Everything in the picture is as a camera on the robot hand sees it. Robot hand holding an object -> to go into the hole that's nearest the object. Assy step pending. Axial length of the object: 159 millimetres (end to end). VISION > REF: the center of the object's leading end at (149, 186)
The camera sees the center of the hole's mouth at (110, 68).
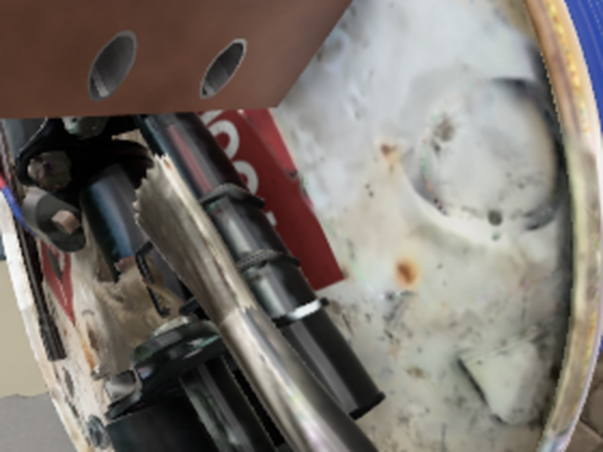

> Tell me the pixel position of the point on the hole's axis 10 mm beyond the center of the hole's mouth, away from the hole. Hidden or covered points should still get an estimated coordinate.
(126, 100)
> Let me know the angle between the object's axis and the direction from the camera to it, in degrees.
52
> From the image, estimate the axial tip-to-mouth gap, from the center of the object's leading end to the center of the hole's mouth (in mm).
30.2
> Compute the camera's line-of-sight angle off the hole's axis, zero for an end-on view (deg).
49
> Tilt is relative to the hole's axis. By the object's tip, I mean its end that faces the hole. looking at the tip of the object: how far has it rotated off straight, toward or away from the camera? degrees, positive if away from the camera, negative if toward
+12°
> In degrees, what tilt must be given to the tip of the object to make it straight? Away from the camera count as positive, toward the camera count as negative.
-12°
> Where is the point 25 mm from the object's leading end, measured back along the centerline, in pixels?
(219, 292)
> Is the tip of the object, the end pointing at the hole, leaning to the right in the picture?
No
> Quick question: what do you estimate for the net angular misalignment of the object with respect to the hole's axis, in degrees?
13
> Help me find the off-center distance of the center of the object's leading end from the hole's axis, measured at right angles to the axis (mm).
3.1
